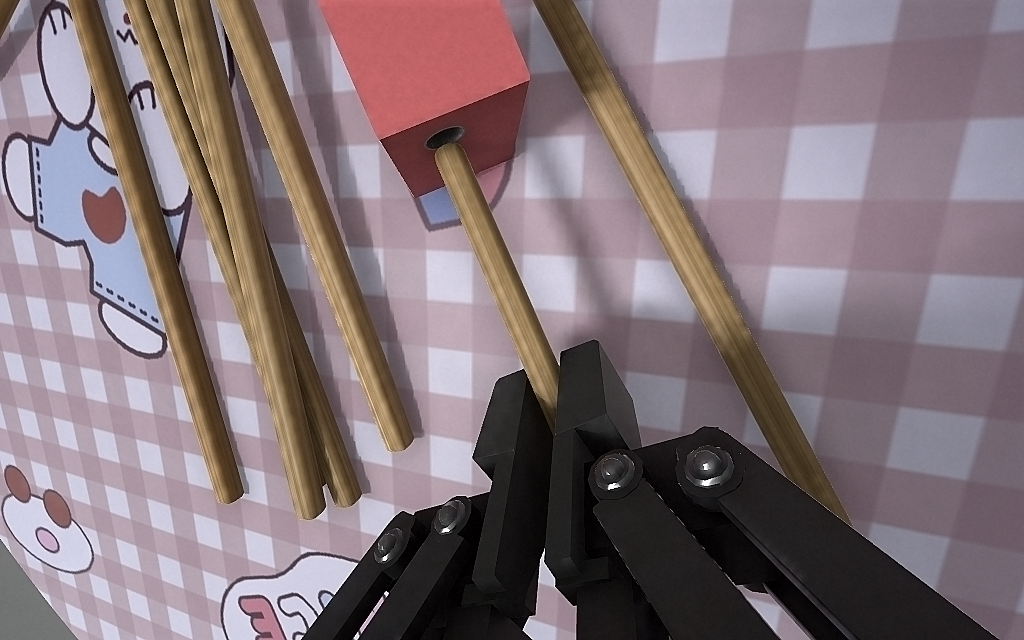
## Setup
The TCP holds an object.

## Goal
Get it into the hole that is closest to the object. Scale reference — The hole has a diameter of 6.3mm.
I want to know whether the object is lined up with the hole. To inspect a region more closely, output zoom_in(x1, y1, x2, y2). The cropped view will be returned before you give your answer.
zoom_in(330, 80, 520, 270)
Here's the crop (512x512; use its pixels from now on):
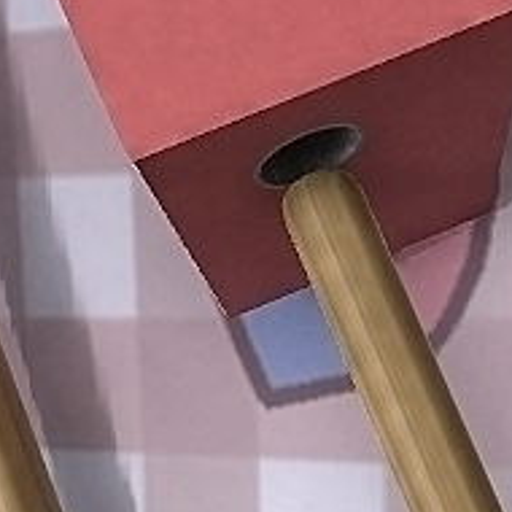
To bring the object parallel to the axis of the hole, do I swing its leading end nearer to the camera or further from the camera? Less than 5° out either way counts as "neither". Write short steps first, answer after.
Leading end at (313, 183)
20 mm back along its center line: (443, 482)
If it were straight, that would be at (441, 482)
The difference has a component of 0.3 px further from the camera
At about 1.32 px/mm, that's 0.3 / 1.32 = 0.2 mm
Its back end leans asin(0.2 / 20) = 1° that way, so its leading end points nearer to the camera
So: neither
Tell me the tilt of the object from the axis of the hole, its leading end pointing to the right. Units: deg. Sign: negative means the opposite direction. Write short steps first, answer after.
Leading end at (313, 183)
20 mm back along its center line: (443, 482)
If it were straight, that would be at (441, 482)
The difference has a component of 2.2 px to the right
At about 15.84 px/mm, that's 2.2 / 15.84 = 0.1 mm
Its back end leans asin(0.1 / 20) = 0° that way
So: 0
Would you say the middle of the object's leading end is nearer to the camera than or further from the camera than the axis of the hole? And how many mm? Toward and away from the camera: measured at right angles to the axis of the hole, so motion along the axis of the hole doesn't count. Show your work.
Leading end at (313, 183), hole at (310, 157)
Gap along the axis ≈ 0.3 mm
Pushed straight in, it lands at (311, 179)
Its miss has a component of 21.0 px further from the camera
Scale that way ≈ 6.29 px/mm
Offset = 21.0 / 6.29 = 3.3 mm
So: 3.3 mm further
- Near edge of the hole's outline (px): (301, 136)
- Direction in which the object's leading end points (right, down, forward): [-0.40, -0.91, -0.08]
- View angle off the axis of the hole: 69°
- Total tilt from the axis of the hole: 1°
